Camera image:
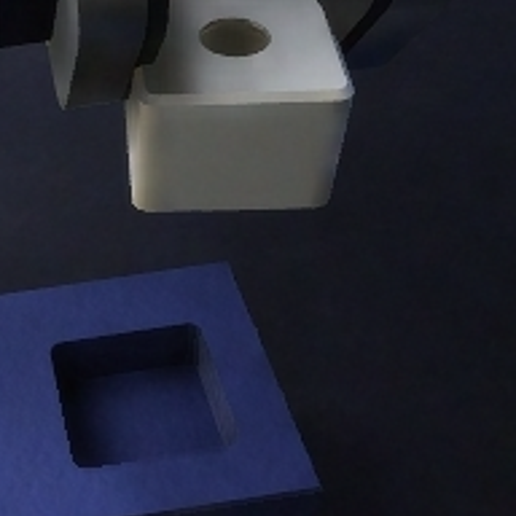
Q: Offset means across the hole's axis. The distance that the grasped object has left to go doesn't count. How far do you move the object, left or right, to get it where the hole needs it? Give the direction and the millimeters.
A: 6.3 mm left
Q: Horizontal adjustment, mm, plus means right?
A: -6.3 mm
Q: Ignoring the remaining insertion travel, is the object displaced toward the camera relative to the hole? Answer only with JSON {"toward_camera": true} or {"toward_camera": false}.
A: {"toward_camera": false}
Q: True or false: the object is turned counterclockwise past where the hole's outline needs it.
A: False
